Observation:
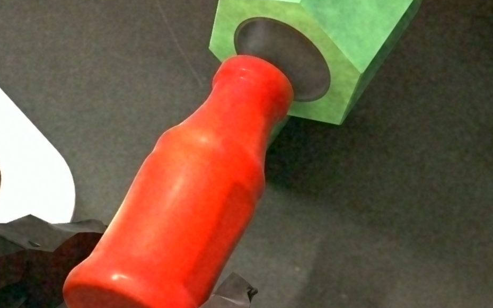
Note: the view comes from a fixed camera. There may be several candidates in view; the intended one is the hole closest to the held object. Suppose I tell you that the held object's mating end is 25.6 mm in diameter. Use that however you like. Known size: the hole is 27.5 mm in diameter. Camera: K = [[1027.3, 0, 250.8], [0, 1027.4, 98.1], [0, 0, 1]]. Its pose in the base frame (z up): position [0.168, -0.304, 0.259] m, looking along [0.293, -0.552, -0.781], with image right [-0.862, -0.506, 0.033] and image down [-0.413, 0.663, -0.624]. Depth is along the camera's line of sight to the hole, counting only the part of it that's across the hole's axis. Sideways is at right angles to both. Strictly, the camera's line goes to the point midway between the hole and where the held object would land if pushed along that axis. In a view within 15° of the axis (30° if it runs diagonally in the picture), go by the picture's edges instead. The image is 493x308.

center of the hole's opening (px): (281, 60)
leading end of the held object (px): (257, 82)
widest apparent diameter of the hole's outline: 103 px
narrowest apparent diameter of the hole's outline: 61 px
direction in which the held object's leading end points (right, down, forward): [0.39, -0.71, 0.58]
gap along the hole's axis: 9.9 mm
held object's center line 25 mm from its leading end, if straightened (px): (207, 147)
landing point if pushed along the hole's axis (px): (276, 57)

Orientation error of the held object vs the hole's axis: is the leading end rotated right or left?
left

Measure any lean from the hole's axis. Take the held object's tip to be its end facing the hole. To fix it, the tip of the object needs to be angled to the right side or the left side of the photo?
It needs to be angled to the right side.

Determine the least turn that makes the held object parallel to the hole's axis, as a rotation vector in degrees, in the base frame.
[0, 0, -7]

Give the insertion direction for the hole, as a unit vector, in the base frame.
[0.00, -1.00, 0.00]

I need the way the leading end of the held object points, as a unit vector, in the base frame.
[0.12, -0.99, 0.00]

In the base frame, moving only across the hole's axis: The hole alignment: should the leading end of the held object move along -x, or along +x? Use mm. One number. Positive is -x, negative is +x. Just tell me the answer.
1.5

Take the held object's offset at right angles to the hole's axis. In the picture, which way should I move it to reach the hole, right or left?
right

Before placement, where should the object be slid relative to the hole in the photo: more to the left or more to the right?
It should be slid more to the right.
